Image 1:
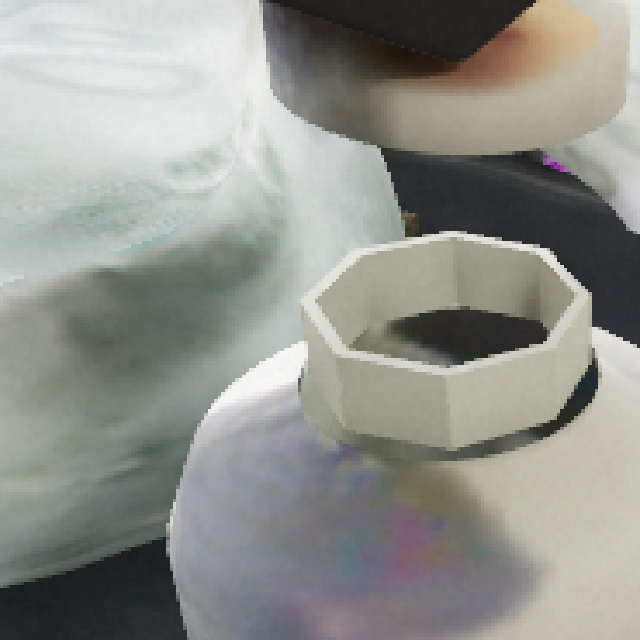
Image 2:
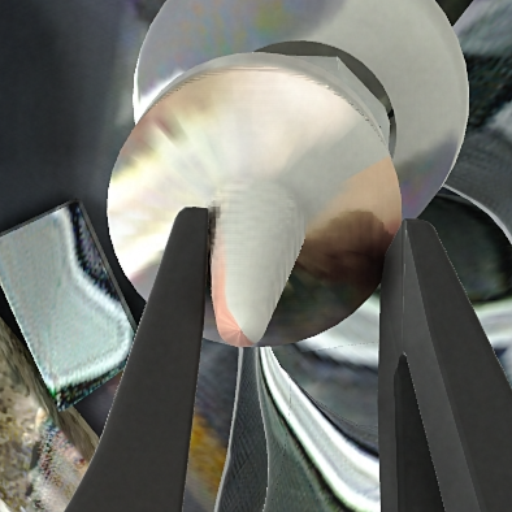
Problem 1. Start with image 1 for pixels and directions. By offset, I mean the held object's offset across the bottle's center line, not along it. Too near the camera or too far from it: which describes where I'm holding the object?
Too far from it.

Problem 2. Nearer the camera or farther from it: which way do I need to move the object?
Nearer the camera.

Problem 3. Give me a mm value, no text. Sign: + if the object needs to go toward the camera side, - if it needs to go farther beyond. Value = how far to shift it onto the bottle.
6.8

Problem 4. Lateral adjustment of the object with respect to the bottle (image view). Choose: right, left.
Left

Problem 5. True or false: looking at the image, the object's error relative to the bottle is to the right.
True
